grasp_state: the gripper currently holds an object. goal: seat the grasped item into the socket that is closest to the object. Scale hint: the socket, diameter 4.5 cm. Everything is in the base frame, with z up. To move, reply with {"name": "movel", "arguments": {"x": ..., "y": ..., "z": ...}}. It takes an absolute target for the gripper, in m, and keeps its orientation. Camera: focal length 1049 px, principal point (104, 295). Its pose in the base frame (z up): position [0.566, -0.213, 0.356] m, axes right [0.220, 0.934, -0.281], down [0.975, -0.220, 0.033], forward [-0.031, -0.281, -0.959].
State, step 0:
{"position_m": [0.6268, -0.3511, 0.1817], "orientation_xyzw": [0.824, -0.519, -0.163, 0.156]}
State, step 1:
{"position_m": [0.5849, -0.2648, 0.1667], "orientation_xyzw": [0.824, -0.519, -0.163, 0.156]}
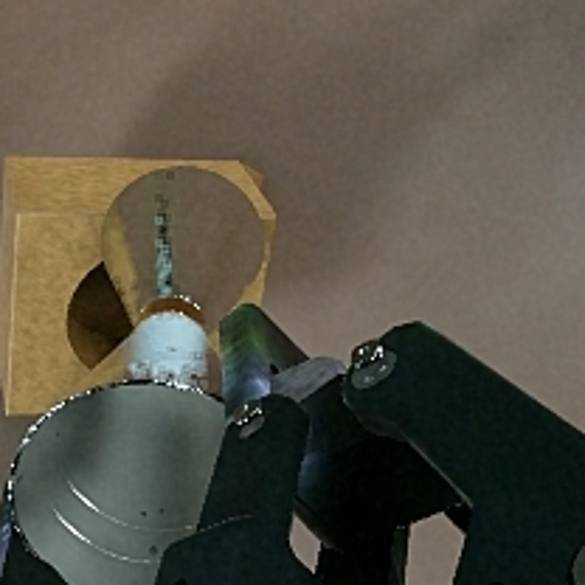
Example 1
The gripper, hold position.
{"name": "movel", "arguments": {"x": 0.5849, "y": -0.2648, "z": 0.1667}}
